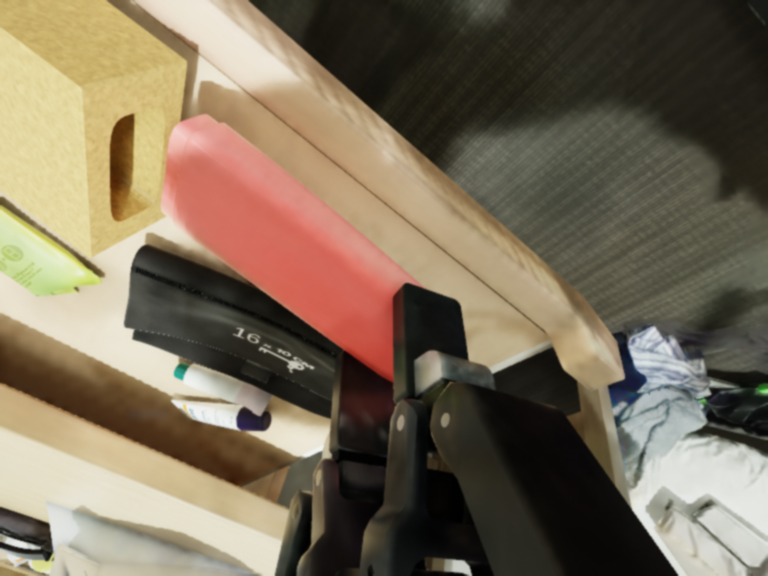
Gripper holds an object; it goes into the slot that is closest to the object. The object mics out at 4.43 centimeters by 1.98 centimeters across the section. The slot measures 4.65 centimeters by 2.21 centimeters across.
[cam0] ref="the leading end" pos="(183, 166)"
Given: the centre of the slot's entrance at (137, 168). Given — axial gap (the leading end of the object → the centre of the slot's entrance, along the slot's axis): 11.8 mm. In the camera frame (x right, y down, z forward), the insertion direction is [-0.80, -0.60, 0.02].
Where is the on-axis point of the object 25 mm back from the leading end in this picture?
(239, 209)
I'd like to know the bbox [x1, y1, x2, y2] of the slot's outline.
[109, 107, 164, 220]
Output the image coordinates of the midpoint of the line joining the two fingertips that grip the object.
(392, 329)
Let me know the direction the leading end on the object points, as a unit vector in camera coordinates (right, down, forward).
[-0.79, -0.61, 0.01]
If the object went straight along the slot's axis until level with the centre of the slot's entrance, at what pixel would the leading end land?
(157, 146)
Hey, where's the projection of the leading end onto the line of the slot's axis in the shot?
(164, 188)
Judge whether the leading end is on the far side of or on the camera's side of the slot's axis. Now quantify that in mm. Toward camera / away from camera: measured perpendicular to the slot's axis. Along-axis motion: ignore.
0.8 mm to the far side
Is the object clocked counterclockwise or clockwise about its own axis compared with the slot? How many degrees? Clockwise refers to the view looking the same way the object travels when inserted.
1 deg clockwise
